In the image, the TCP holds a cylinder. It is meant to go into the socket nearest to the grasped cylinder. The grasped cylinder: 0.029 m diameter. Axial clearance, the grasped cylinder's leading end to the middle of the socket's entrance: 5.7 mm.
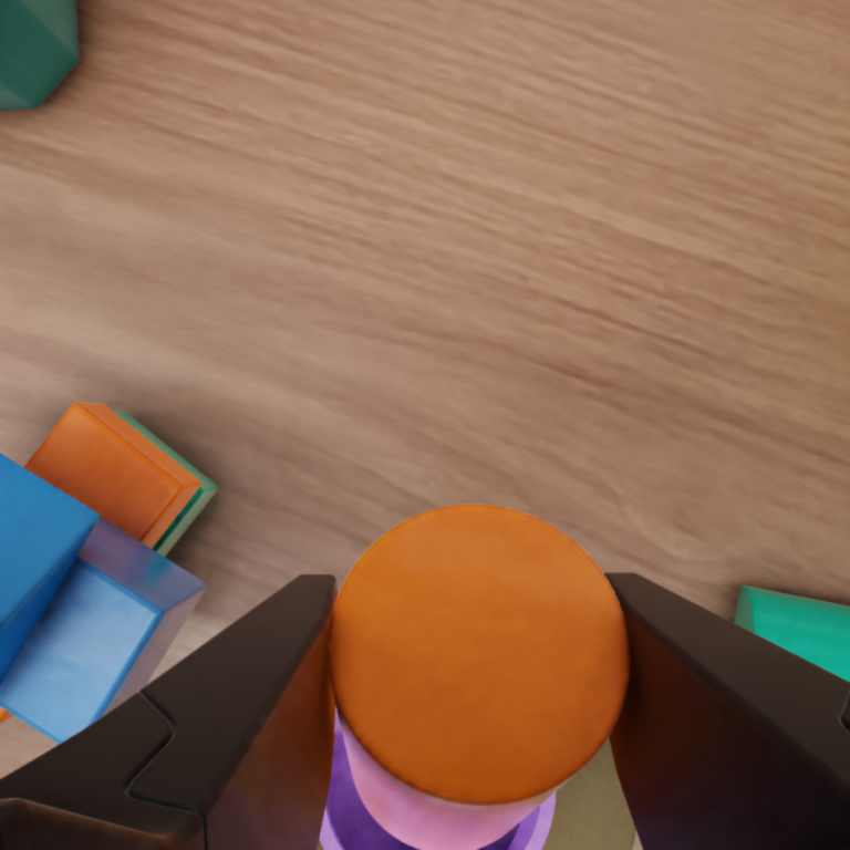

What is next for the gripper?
Tilt the cylinder's rear end 2 degrees right and 6 degrees down in the image, pivoting on its leading end. Move the cylinder 4 mm down in the image. Then guide it straight in.
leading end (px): [446, 748]
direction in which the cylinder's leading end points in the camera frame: [-0.03, 0.46, 0.89]
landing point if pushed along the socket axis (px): [443, 750]
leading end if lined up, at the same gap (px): [436, 780]
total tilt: 7 degrees
